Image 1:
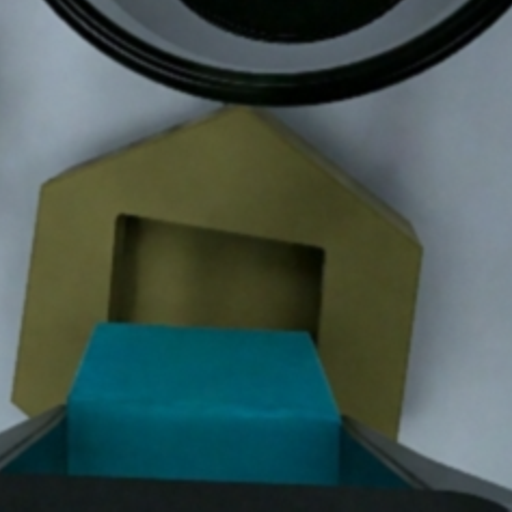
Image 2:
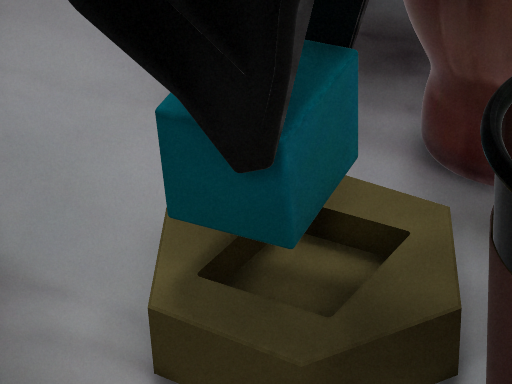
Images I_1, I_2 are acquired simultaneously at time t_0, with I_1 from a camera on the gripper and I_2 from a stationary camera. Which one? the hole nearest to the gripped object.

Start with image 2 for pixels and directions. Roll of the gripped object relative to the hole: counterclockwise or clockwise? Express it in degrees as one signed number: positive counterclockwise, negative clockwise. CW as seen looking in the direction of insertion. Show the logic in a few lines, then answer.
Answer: Across its leading end, its midline runs from (205, 170) to (326, 206)
Matched to the hole, that would run from (208, 167) to (323, 209)
So it's rolled about 4° counterclockwise
So: +4
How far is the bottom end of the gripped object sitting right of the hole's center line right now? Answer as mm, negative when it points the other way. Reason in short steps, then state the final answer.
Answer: Leading end at (264, 188), hole at (305, 253)
Gap along the axis ≈ 20.1 mm
Pushed straight in, it lands at (266, 244)
Its miss has a component of 38.2 px left
Scale that way ≈ 3.38 px/mm
Offset = 38.2 / 3.38 = 11.3 mm
So: -11.3
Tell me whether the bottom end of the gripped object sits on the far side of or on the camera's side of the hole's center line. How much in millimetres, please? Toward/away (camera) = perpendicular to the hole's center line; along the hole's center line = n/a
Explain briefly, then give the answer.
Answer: Image 2: leading end at (264, 188), hole at (305, 253)
Image 1: leading end at (201, 424), hole at (211, 327)
Let g be the gap along the axis, d the offset away from image 2's camera, and s the offset to the right in image 2
s ≈ -11.3 mm
In image 2 it looks 19.1 mm out along the axis: 0.81 g + 0.58 d + 0.01 s = 19.1
In image 1 it looks 4.0 mm across the axis (right is positive): -0.74 d - 0.68 s = 4.0
Solving: g = 20.2 mm, d = 5.0 mm
So: far side, 5.0 mm
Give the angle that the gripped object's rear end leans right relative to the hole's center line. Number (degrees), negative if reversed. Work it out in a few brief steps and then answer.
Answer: Leading end at (264, 188)
10 mm back along its center line: (262, 161)
If it were straight, that would be at (263, 158)
The difference has a component of 1.5 px left
At about 3.5 px/mm, that's 1.5 / 3.5 = 0.4 mm
Its rear end leans asin(0.4 / 10) = 2° that way, so its leading end points right
So: -2
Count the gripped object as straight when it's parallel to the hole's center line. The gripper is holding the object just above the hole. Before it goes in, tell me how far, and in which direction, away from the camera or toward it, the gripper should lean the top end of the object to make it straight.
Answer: 8 degrees, away from the camera
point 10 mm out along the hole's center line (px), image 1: (206, 344)
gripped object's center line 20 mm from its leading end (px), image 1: (204, 474)
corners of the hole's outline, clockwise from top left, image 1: (118, 212), (335, 249), (308, 445), (91, 403)
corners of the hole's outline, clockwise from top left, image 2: (195, 274), (286, 192), (411, 232), (327, 322)
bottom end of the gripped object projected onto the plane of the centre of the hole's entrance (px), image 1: (212, 382)
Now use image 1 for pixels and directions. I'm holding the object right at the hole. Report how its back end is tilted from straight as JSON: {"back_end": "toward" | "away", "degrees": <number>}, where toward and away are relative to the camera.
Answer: {"back_end": "toward", "degrees": 4}
